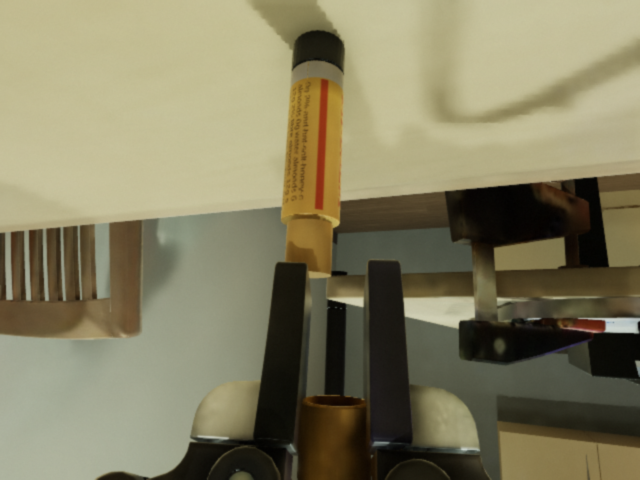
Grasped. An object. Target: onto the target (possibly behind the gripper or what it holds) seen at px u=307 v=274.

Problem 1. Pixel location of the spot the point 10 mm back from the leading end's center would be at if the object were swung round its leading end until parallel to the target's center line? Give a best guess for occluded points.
(333, 451)
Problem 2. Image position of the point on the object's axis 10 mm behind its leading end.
(334, 451)
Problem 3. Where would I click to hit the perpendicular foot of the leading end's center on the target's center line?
(301, 395)
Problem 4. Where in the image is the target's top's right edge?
(331, 275)
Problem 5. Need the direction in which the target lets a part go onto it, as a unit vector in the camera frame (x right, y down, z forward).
[0.04, -0.97, 0.23]
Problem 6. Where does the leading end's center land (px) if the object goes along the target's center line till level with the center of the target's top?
(339, 272)
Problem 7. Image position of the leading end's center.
(335, 400)
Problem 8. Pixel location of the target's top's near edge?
(306, 271)
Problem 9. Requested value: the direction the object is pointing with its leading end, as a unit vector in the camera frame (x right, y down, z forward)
[0.03, -0.97, 0.23]
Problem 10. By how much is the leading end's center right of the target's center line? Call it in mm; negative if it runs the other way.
8
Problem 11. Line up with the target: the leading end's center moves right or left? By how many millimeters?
Left, 8 mm
